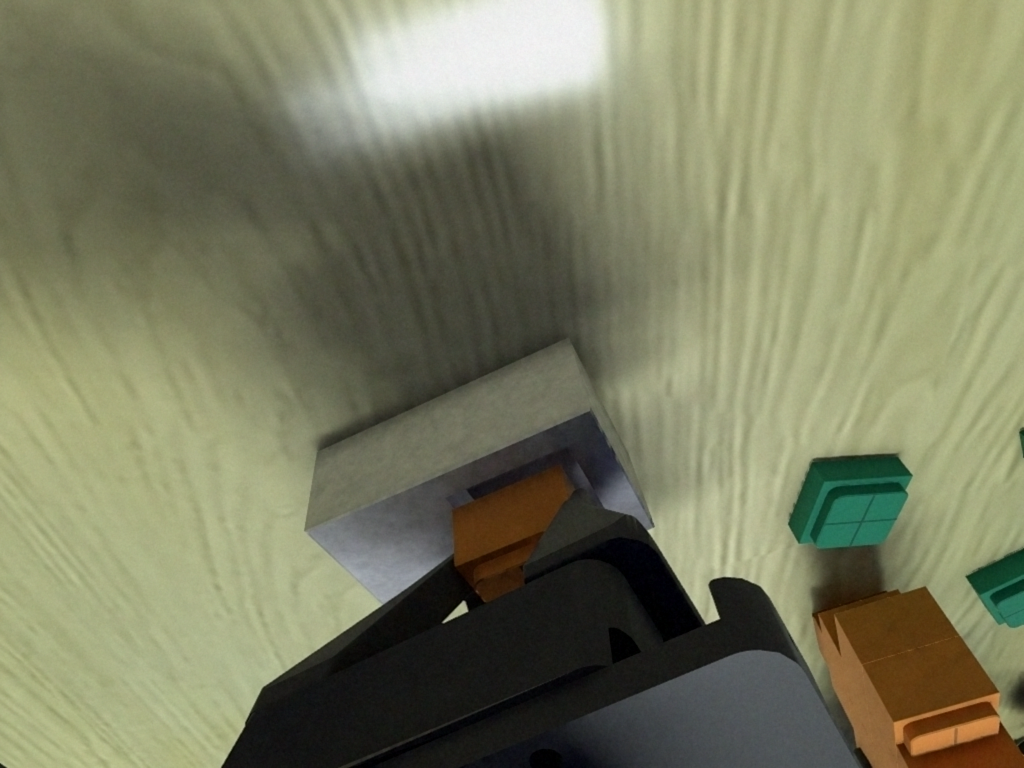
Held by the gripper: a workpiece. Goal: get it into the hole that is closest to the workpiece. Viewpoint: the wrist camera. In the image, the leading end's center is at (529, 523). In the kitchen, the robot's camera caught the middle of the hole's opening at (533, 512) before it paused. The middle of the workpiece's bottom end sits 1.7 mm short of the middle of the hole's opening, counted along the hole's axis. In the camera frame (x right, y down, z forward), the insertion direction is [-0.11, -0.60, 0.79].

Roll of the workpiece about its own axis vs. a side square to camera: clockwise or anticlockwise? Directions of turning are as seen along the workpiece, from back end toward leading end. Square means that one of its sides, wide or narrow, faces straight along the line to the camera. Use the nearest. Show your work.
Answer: Across its leading end, its midline runs from (478, 544) to (582, 501)
Square to the camera, that would run from (473, 533) to (586, 513)
So it's rolled about 18° anticlockwise
So: Anticlockwise
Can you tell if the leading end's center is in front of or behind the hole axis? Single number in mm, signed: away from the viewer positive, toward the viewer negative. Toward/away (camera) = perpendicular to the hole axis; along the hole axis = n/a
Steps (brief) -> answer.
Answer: Leading end at (529, 523), hole at (533, 512)
Gap along the axis ≈ 1.7 mm
Pushed straight in, it lands at (529, 518)
Its miss has a component of 5.6 px away from the viewer
Scale that way ≈ 2.45 px/mm
Offset = 5.6 / 2.45 = 2.3 mm
So: 2.3
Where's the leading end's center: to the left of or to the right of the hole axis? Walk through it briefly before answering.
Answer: Leading end at (529, 523), hole at (533, 512)
Gap along the axis ≈ 1.7 mm
Pushed straight in, it lands at (529, 518)
Its miss has a component of 5.3 px to the left
Scale that way ≈ 3.63 px/mm
Offset = 5.3 / 3.63 = 1.5 mm
So: Left
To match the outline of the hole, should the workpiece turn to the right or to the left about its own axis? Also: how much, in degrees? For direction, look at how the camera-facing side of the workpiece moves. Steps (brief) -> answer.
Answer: Across its leading end, its midline runs from (478, 544) to (582, 501)
Matched to the hole, that would run from (478, 544) to (582, 501)
So it's rolled about 0°
So: 0°
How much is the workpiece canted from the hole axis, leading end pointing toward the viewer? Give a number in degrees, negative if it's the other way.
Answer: -2
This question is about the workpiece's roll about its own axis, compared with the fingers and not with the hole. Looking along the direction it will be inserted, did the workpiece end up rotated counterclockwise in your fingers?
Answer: No
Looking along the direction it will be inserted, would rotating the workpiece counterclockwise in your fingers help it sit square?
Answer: Yes
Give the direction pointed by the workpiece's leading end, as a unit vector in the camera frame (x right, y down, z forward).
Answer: [-0.11, -0.58, 0.81]
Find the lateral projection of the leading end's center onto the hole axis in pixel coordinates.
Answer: (534, 516)
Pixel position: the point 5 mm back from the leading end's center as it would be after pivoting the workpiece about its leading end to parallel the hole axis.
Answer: (532, 537)
